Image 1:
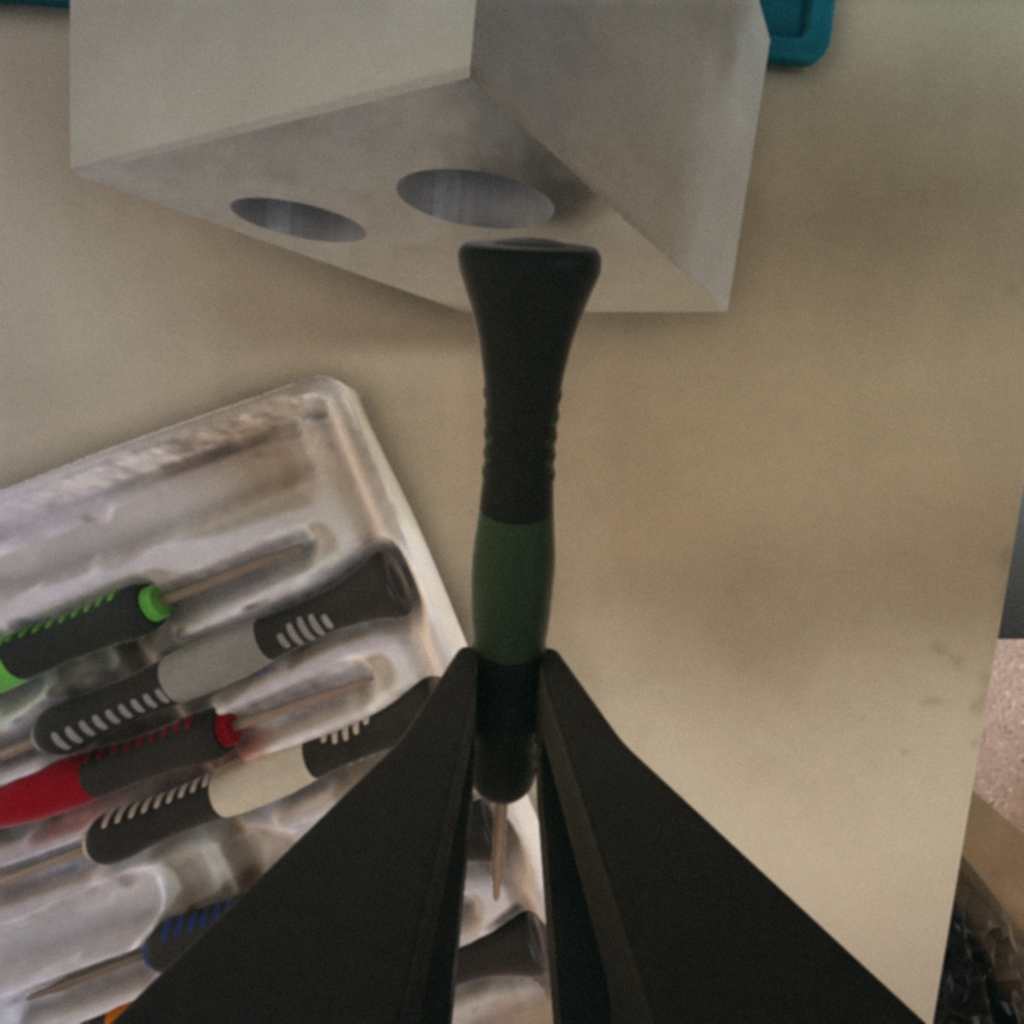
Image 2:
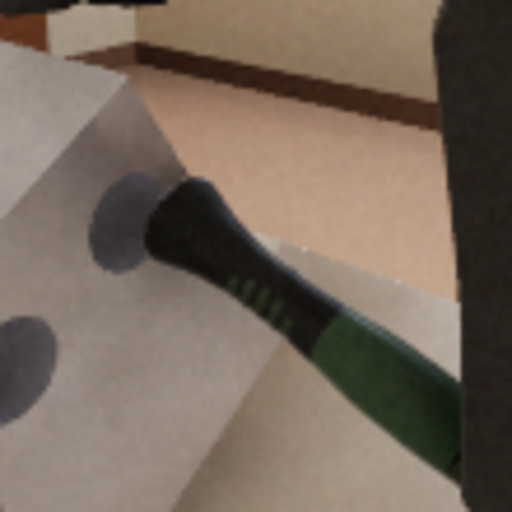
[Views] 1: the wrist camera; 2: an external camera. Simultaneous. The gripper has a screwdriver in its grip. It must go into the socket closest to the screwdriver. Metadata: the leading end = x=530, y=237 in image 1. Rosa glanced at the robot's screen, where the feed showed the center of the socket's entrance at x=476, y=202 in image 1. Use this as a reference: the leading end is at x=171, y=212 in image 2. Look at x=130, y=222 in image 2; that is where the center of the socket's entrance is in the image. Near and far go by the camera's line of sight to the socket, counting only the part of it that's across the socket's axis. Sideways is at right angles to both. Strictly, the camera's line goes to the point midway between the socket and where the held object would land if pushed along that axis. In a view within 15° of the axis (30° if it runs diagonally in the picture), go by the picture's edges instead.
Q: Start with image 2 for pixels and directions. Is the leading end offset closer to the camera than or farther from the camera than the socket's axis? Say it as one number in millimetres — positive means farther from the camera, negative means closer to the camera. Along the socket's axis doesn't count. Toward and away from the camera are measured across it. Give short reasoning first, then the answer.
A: Image 2: leading end at x=171, y=212, socket at x=130, y=222
Image 1: leading end at x=530, y=237, socket at x=476, y=202
Let g be the gap along the axis, d the offset away from image 2's camera, and s the offset downward in image 2
s ≈ -4.8 mm
In image 2 it looks 6.1 mm out along the axis: 0.72 g + 0.69 d + 0.01 s = 6.1
In image 1 it looks 7.0 mm across the axis (right is positive): 0.86 d - 0.51 s = 7.0
Solving: g = 3.5 mm, d = 5.3 mm
=> 5.3
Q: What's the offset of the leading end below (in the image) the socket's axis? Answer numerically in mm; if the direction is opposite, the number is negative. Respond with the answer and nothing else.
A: -4.8
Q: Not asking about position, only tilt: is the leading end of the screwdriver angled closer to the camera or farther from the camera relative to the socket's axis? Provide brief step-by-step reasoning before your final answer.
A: If it were straight, the screwdriver would be seen about 49° from end-on
It's seen about 63° from end-on
Its back end leans 63 - 49 = 14° farther from the camera, so its leading end points closer to the camera
=> Closer
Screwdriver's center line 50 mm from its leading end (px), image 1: x=513, y=577
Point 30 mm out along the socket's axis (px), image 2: x=253, y=278
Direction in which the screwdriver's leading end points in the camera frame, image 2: [-0.73, -0.48, 0.48]
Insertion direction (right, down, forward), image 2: [-0.73, -0.19, 0.66]
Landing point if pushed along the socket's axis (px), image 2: x=158, y=206
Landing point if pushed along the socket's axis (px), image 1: x=533, y=207
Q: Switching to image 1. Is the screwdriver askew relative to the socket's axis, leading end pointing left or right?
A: Left
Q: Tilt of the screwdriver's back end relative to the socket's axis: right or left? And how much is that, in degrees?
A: Right, 4°
